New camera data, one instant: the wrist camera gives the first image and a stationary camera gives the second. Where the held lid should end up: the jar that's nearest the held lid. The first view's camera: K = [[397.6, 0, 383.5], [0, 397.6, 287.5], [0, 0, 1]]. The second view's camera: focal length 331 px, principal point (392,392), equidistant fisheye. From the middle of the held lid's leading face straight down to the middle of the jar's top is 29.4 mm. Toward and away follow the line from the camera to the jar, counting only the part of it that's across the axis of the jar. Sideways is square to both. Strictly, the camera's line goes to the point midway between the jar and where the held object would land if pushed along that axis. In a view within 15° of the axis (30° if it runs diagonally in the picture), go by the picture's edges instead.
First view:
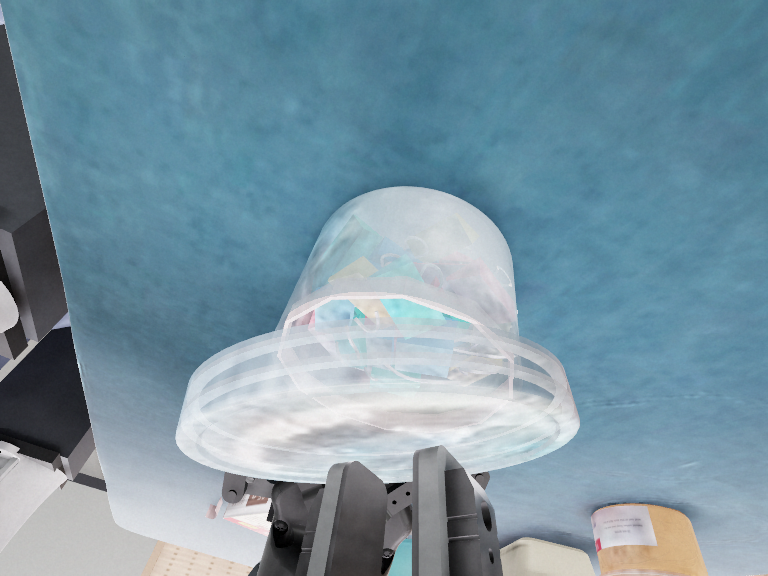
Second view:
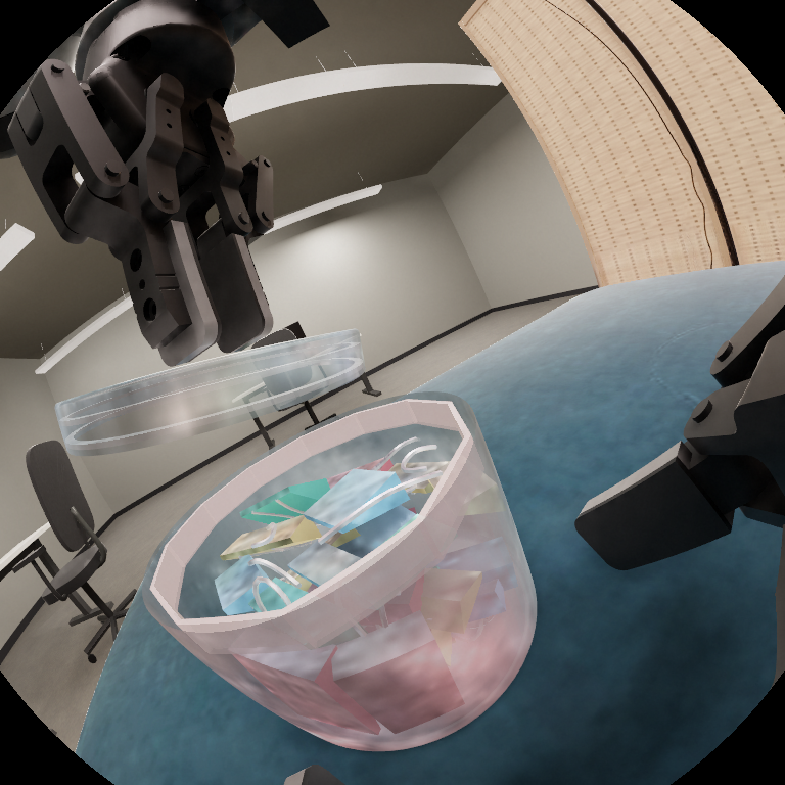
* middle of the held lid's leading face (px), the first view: (379,407)
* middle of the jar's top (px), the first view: (392,376)
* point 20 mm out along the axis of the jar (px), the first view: (383,424)
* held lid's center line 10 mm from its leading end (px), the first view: (380,443)
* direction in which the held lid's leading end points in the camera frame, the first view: [-0.04, -0.82, 0.57]
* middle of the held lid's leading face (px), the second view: (213,398)
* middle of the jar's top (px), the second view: (293,484)
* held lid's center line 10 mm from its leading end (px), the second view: (206,368)
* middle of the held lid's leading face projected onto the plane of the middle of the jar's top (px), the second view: (257,474)
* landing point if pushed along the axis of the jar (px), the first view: (394,328)
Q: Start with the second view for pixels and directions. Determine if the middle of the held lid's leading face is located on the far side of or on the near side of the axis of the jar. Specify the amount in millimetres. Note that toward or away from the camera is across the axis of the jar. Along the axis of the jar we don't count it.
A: 29 mm to the far side
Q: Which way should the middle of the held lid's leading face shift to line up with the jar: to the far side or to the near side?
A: near side
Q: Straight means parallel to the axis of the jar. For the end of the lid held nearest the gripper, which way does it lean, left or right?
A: right
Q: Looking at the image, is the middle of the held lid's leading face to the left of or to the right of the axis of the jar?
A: left
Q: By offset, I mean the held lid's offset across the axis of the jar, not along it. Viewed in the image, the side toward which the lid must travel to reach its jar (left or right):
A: Right
